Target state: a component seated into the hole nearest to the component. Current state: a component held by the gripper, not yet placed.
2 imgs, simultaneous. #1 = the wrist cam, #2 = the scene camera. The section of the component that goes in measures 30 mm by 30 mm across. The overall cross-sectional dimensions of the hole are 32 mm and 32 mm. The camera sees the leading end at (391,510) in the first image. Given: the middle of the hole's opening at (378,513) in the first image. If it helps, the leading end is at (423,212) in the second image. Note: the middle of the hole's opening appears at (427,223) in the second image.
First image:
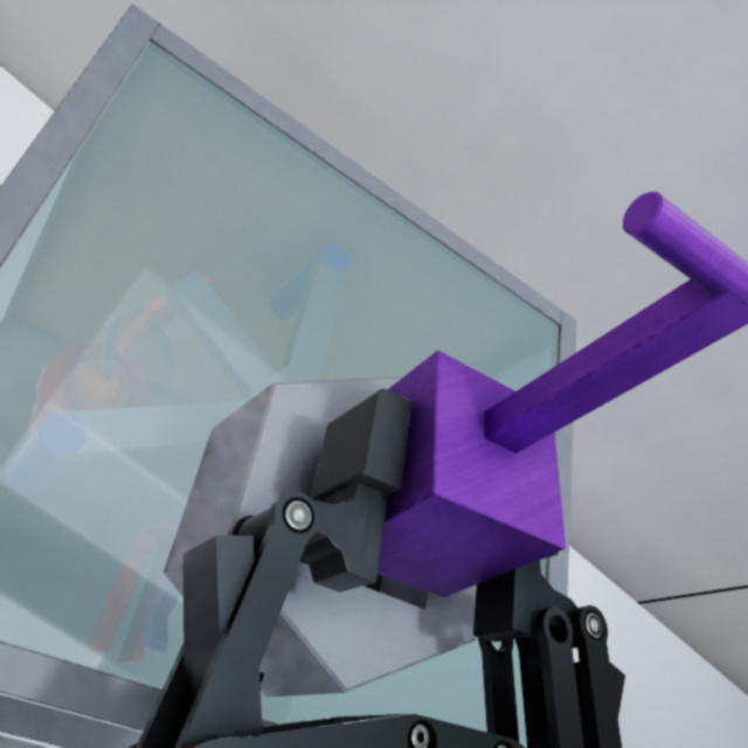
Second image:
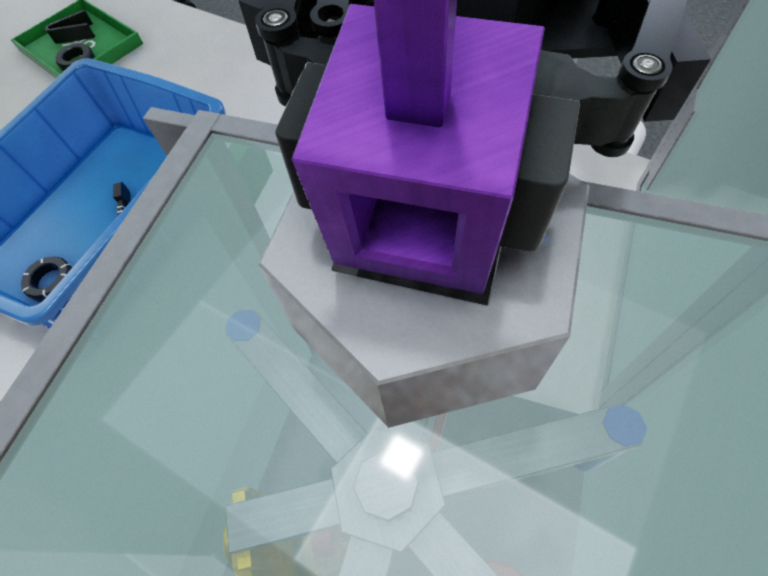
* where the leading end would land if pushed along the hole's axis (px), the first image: (381,514)
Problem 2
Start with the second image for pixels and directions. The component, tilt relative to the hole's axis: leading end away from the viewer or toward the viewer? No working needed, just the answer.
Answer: away
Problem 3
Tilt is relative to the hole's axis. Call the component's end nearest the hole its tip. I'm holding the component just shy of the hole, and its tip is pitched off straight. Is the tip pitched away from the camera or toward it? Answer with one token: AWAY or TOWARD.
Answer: AWAY
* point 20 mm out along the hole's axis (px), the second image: (427,155)
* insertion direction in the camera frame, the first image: [-0.58, 0.36, 0.73]
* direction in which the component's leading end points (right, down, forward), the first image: [-0.57, 0.47, 0.67]
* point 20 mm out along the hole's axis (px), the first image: (437,491)
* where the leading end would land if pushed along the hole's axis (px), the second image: (423,223)
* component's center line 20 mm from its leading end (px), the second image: (422,151)
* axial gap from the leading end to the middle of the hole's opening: 3.6 mm
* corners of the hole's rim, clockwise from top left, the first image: (332,420), (442,474), (425,609), (299,561)
